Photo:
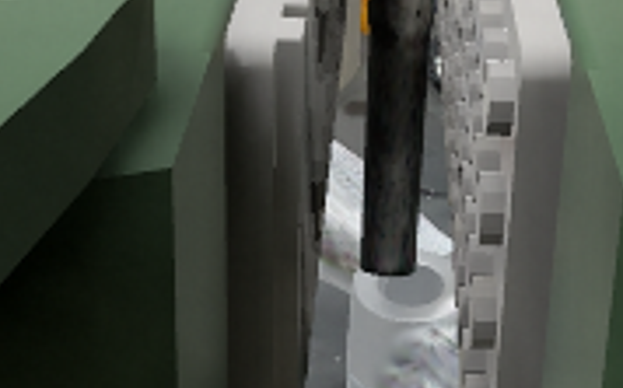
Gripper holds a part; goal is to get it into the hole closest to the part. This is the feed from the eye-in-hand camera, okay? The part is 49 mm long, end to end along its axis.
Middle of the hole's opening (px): (410, 283)
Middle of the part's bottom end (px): (387, 271)
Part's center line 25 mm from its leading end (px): (399, 42)
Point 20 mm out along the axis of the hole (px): (424, 117)
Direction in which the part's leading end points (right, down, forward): [-0.03, 0.86, 0.51]
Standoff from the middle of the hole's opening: 0.4 cm
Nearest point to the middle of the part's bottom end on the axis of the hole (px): (413, 255)
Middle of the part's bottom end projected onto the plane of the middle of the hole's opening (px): (385, 299)
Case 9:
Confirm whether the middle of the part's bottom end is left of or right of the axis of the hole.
Left
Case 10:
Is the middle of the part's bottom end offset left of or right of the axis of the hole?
Left
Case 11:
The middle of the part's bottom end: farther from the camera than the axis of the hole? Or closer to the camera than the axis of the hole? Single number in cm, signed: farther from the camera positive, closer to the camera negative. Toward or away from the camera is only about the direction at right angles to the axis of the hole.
-0.3
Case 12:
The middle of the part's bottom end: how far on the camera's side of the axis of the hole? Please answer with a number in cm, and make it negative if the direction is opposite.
0.3
